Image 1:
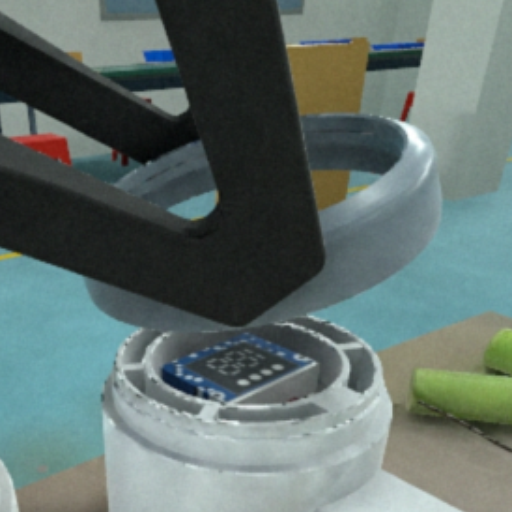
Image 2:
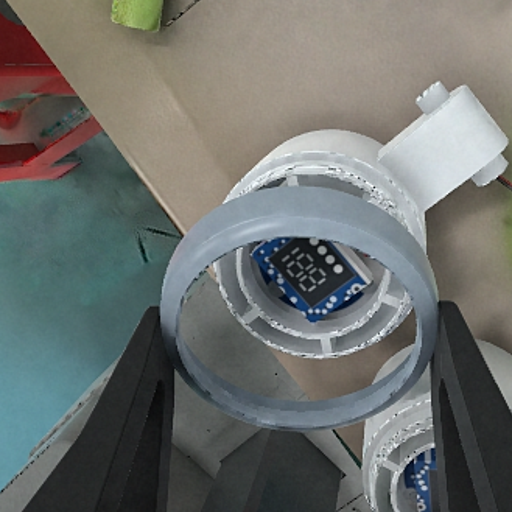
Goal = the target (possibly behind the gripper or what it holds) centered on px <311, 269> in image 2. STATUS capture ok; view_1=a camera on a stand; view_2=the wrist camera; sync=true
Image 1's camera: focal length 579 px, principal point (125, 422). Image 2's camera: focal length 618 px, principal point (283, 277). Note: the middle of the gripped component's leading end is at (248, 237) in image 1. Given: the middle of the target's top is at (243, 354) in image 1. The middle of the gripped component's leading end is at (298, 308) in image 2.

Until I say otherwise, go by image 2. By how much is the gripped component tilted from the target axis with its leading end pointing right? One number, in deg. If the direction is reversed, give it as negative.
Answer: -11
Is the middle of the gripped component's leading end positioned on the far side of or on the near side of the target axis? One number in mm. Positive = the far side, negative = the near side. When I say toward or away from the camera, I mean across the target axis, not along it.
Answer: 0.5
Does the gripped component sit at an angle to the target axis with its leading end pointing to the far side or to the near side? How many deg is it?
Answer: near side, 10°
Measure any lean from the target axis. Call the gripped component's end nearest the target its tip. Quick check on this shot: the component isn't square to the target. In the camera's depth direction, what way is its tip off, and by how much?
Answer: Toward the camera, 10°
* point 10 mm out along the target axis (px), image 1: (246, 306)
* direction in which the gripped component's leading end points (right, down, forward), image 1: [0.28, 0.74, 0.61]
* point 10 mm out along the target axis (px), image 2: (305, 284)
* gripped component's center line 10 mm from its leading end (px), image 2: (297, 337)
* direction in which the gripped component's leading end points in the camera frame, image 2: [0.05, -0.56, 0.83]
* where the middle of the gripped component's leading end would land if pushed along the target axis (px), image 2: (313, 272)
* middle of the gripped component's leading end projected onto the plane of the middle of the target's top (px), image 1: (240, 355)
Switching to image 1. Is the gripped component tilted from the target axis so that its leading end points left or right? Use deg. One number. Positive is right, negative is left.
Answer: 12
